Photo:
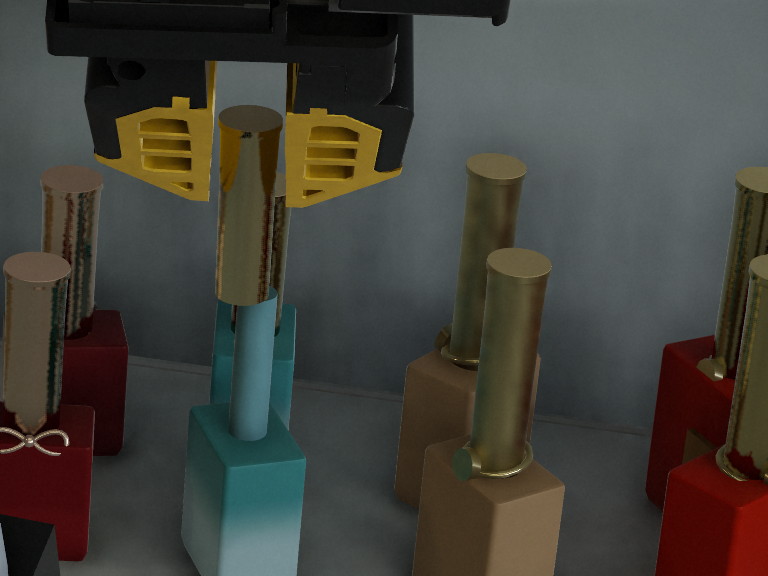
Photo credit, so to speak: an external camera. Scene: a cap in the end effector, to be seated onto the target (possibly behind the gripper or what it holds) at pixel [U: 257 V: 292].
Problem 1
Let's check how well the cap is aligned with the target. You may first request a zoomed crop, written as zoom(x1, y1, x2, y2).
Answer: zoom(140, 170, 320, 350)
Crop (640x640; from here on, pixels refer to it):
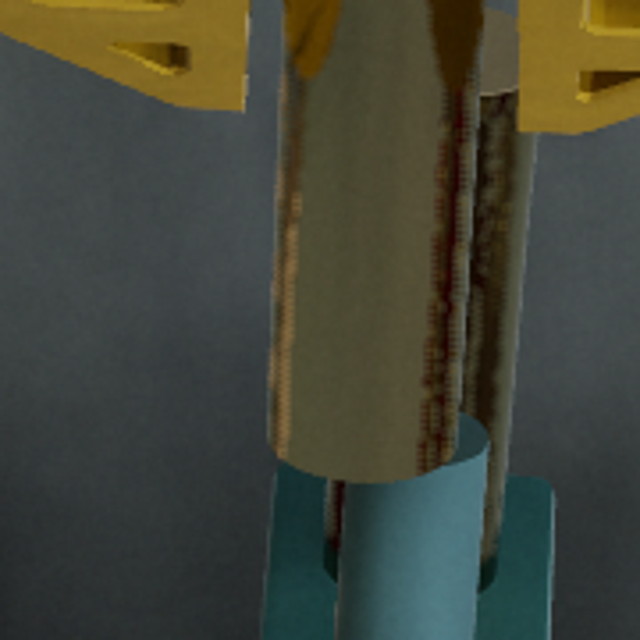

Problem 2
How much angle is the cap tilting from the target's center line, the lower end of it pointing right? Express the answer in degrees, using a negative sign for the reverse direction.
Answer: 1

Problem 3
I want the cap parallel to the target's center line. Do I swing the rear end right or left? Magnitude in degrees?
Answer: 1 deg right

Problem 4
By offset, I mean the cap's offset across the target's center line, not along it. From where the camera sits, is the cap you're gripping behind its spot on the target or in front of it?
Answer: In front

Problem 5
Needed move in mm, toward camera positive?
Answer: -4.8 mm

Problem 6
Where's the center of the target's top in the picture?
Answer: (419, 434)

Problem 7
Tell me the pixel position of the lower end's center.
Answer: (362, 438)

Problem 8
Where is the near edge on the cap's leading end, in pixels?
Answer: (359, 483)

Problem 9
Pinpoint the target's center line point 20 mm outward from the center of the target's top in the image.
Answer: (439, 161)

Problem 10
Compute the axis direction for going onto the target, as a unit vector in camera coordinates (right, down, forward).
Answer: [-0.09, 0.89, 0.45]

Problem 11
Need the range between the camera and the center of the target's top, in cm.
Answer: 70.9 cm

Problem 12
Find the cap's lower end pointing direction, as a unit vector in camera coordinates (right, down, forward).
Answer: [-0.07, 0.89, 0.46]

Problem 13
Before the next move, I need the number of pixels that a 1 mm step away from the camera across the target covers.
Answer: 6.9

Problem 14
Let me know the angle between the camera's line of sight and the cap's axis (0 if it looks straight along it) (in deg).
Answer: 63

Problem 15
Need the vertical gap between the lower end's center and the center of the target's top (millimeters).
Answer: 1.8

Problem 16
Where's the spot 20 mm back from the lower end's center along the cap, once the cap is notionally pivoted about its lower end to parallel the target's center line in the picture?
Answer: (382, 164)
